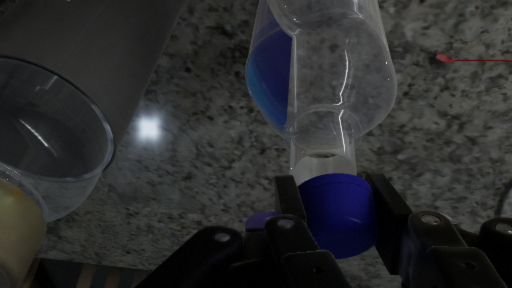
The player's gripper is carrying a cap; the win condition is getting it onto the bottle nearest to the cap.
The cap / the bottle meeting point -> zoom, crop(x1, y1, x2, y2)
crop(240, 128, 400, 288)
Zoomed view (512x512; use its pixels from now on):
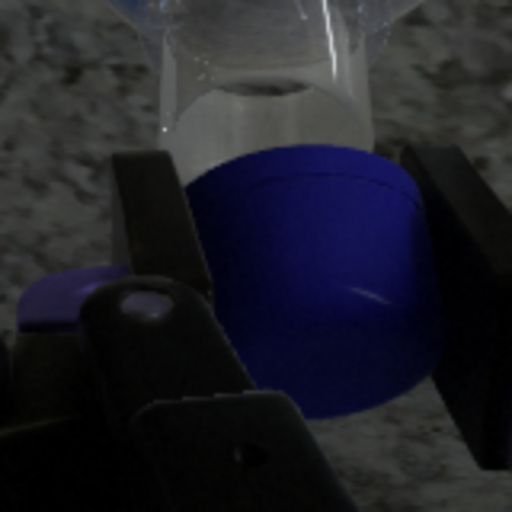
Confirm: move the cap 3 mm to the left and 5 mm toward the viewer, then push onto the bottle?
No. Swing the cap's tail end 6° to the left and 7° toward the viewer, pivoting on its leading end. Then make that move, and push it straight on.
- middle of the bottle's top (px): [264, 143]
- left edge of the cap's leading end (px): [163, 230]
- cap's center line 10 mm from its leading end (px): [303, 293]
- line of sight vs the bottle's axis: 47°
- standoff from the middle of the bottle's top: 7 mm
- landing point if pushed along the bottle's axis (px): [289, 171]
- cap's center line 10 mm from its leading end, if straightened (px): [294, 287]
